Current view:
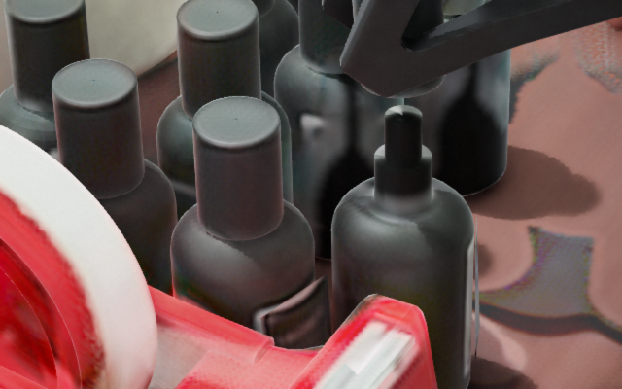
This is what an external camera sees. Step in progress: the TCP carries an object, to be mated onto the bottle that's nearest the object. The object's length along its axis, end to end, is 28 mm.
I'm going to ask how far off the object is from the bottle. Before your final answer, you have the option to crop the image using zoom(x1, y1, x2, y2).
zoom(330, 20, 470, 160)
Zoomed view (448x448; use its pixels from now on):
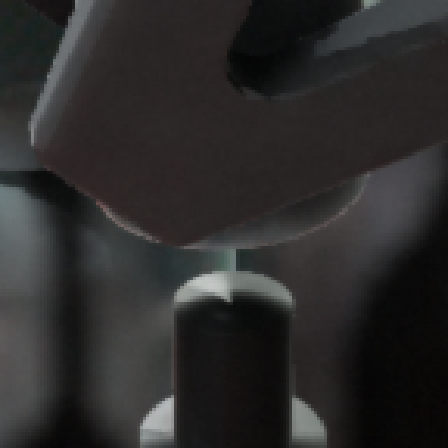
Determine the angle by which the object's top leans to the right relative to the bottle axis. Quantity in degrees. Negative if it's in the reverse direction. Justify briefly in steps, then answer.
Leading end at (230, 176)
10 mm back along its center line: (222, 60)
If it were straight, that would be at (230, 60)
The difference has a component of 8.0 px to the left
At about 13.77 px/mm, that's 8.0 / 13.77 = 0.6 mm
Its top leans asin(0.6 / 10) = 3° that way, so its leading end points to the right
=> -3
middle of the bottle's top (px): (233, 304)
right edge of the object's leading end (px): (371, 169)
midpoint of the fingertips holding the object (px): (69, 101)
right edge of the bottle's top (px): (294, 304)
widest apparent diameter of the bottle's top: 122 px
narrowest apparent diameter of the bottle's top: 68 px
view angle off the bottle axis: 56°
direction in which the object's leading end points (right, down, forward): [0.08, 0.81, 0.58]
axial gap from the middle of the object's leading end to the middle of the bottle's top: 11.6 mm
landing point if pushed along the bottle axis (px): (229, 306)
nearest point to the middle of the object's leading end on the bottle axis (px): (233, 173)
